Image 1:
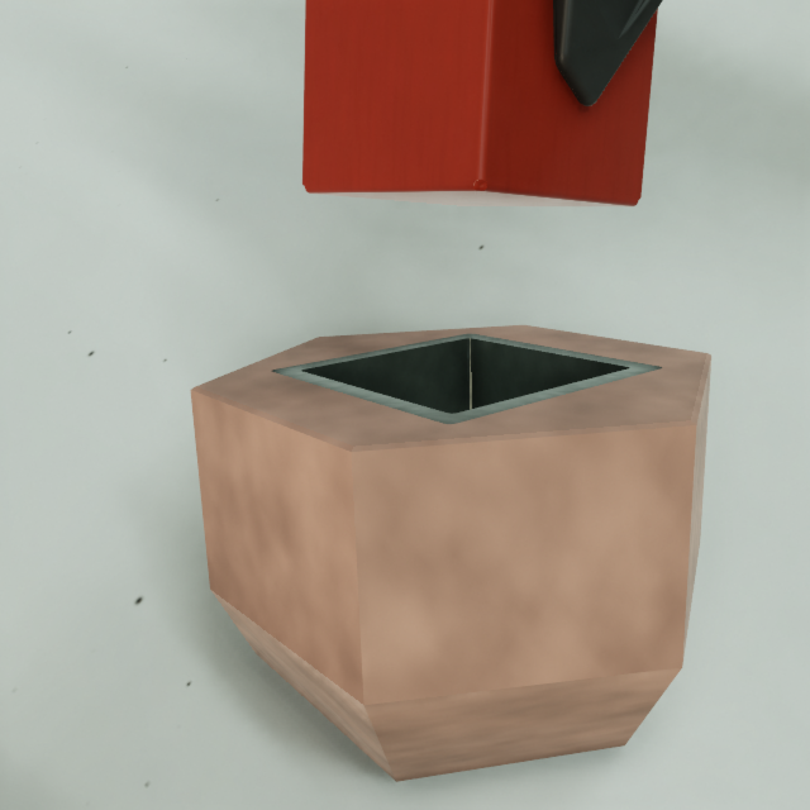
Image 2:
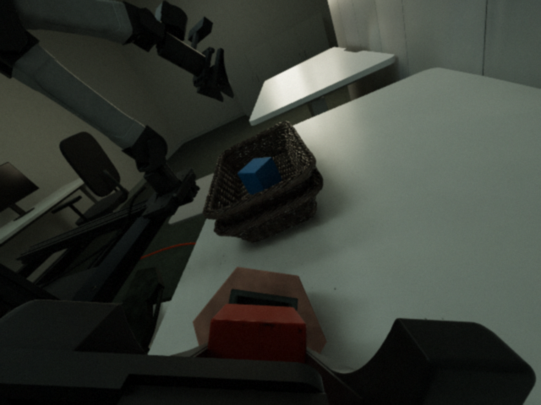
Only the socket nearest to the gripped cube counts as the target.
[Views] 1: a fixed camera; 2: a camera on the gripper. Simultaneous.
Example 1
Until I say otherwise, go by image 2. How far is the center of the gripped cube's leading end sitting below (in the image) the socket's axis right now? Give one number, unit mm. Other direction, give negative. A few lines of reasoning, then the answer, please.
Leading end at (257, 344), socket at (259, 331)
Gap along the axis ≈ 35.5 mm
Pushed straight in, it lands at (258, 335)
Its miss has a component of 3.2 px down in the image
Scale that way ≈ 1.35 px/mm
Offset = 3.2 / 1.35 = 2.4 mm
So: 2.4
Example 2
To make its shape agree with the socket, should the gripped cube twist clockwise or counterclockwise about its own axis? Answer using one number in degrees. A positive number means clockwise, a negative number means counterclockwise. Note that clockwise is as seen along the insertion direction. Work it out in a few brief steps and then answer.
Across its leading end, its midline runs from (221, 342) to (293, 345)
Matched to the socket, that would run from (222, 338) to (293, 349)
So it's rolled about 5° counterclockwise
So: 5
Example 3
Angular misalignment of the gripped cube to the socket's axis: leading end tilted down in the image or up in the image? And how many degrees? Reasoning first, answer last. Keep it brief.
Leading end at (257, 344)
20 mm back along its center line: (256, 355)
If it were straight, that would be at (257, 351)
The difference has a component of 3.9 px down in the image
At about 1.9 px/mm, that's 3.9 / 1.9 = 2.1 mm
Its rear end leans asin(2.1 / 20) = 6° that way, so its leading end points up in the image
So: Up, 6°
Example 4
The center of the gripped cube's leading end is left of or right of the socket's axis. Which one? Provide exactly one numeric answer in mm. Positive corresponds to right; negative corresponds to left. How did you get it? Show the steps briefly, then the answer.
Leading end at (257, 344), socket at (259, 331)
Gap along the axis ≈ 35.5 mm
Pushed straight in, it lands at (258, 335)
Its miss has a component of 1.2 px left
Scale that way ≈ 1.19 px/mm
Offset = 1.2 / 1.19 = 1.0 mm
So: -1.0
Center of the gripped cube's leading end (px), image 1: (470, 200)
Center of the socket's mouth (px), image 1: (462, 369)
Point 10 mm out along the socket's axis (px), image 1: (461, 323)
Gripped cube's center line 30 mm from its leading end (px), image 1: (478, 46)
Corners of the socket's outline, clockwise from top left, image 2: (235, 295), (292, 303), (285, 372), (223, 362)
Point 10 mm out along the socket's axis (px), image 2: (259, 333)
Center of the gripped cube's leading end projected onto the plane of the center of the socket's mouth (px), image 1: (472, 367)
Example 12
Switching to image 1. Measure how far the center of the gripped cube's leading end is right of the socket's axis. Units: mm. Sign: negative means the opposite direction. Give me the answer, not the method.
2.3
